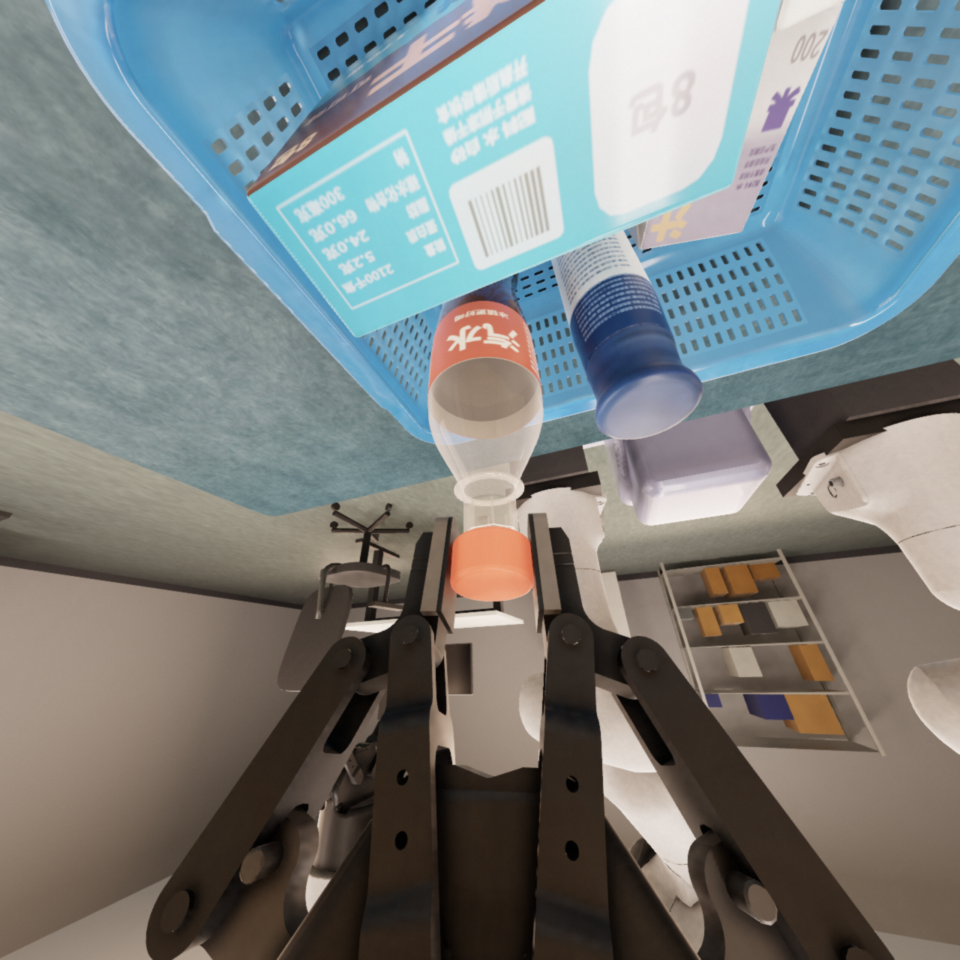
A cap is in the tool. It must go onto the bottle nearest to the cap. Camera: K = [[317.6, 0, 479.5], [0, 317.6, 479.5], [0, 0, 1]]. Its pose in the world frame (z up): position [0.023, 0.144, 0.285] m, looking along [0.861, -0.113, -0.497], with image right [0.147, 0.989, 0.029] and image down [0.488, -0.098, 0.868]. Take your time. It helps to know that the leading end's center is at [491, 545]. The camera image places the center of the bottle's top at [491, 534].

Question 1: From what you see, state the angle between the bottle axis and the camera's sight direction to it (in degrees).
70°

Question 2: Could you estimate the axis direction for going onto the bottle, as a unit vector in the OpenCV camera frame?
[-0.03, -0.87, 0.50]

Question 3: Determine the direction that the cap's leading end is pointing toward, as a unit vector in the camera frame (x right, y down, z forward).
[0.00, -0.76, 0.65]

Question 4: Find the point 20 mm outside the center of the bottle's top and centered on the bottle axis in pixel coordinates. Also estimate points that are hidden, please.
[493, 581]

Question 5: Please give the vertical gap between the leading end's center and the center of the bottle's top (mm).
10 mm

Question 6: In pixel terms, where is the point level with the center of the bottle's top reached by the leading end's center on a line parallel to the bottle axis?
[490, 520]

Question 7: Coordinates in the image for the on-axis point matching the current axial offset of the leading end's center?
[492, 556]

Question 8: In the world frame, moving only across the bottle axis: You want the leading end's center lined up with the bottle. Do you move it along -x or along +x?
+x

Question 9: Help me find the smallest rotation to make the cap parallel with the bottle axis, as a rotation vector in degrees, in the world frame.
[0, 11, 0]

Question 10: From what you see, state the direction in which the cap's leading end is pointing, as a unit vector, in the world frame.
[0.19, 0.00, -0.98]

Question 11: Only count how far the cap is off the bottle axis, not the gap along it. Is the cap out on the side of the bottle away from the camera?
No

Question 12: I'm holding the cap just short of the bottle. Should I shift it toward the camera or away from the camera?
I should shift it away from the camera.

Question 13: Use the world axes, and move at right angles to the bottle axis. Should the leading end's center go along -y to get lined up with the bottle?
Yes

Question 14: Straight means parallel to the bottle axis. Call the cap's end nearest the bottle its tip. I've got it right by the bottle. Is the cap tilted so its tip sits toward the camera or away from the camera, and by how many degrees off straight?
Tip away from the camera, 11°

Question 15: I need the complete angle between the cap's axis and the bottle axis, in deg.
11°
